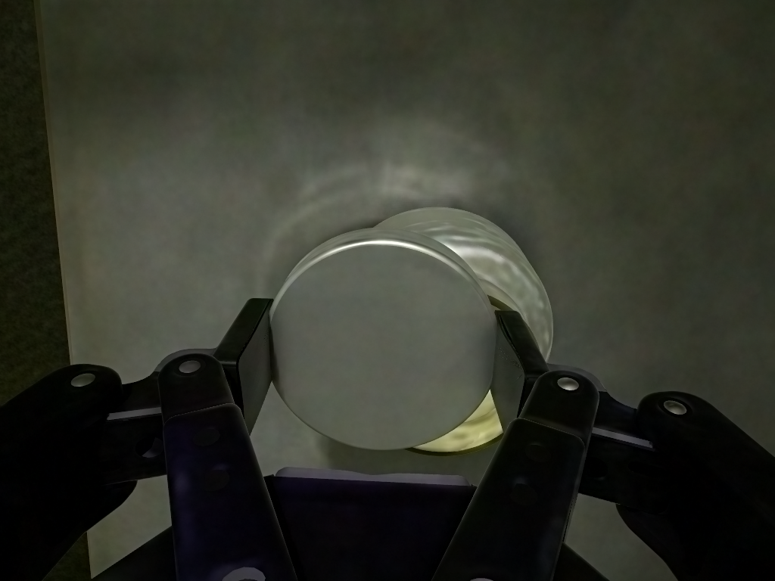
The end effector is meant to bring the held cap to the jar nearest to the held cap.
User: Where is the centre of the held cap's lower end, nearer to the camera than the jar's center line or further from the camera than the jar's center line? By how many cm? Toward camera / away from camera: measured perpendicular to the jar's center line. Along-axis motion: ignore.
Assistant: Nearer, 1.68 cm

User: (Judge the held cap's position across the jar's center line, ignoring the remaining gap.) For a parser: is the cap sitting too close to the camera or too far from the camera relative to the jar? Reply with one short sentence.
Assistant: It is too close to the camera.
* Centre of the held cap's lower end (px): x=382, y=333
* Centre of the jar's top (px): x=444, y=379
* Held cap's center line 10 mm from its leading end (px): x=381, y=349
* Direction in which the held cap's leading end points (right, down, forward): [0.02, -0.36, 0.93]
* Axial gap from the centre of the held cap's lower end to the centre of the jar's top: 0.09 cm
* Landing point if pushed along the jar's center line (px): x=383, y=332
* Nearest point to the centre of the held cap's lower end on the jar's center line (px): x=444, y=380
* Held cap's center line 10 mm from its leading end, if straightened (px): x=381, y=350
